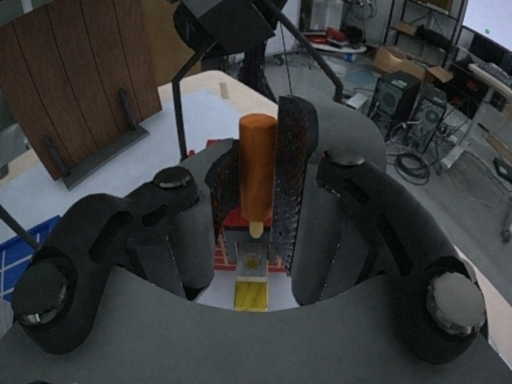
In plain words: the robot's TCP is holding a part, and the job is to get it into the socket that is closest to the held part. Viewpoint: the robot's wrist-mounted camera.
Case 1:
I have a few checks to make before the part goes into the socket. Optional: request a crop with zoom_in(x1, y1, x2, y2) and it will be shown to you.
zoom_in(200, 190, 310, 300)
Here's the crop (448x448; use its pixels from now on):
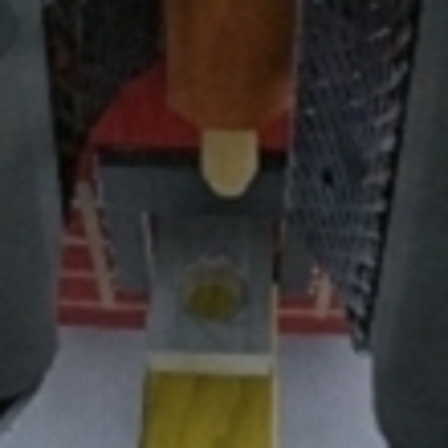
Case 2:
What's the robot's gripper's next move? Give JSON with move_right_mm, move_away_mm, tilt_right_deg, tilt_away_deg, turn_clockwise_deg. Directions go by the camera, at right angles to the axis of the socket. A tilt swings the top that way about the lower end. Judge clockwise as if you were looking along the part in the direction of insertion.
{"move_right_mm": -2.0, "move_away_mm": -5.8, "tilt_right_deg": 0, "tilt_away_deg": -11, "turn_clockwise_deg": 0}
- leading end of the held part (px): (228, 187)
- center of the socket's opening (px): (211, 291)
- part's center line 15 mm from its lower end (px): (230, 95)
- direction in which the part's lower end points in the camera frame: [-0.01, 0.78, 0.62]
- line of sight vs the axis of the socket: 24°
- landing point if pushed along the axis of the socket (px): (226, 251)
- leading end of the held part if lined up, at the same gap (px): (211, 230)
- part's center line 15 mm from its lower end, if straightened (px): (230, 116)
